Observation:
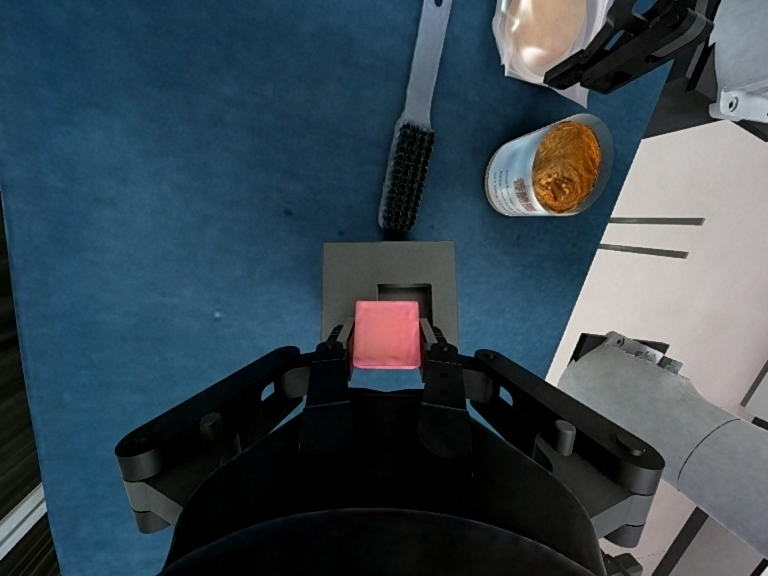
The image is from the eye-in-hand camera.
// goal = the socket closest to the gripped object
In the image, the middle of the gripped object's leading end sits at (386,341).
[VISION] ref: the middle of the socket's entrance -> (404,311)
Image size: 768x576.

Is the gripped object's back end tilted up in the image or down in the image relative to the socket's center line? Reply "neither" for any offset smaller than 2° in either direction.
Up

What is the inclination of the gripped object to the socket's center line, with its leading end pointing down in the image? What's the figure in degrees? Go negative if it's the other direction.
13

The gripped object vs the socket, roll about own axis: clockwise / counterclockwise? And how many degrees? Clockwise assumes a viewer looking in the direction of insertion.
1° clockwise

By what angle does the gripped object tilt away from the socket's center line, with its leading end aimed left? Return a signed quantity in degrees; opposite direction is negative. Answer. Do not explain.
1

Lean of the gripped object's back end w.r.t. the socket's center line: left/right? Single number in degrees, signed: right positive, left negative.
1

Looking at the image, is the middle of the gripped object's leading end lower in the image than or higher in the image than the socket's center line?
Lower

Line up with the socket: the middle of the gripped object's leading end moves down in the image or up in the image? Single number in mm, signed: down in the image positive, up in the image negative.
-20.7
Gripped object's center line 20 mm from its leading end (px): (386,336)
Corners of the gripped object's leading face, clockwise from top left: (361,315), (412,315), (413,369), (359,368)
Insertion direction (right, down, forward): [0.03, 0.13, 0.99]
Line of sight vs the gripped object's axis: 8°
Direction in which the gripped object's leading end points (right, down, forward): [0.01, 0.35, 0.94]
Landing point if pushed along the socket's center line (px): (386,340)
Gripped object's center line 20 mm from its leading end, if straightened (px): (386,344)
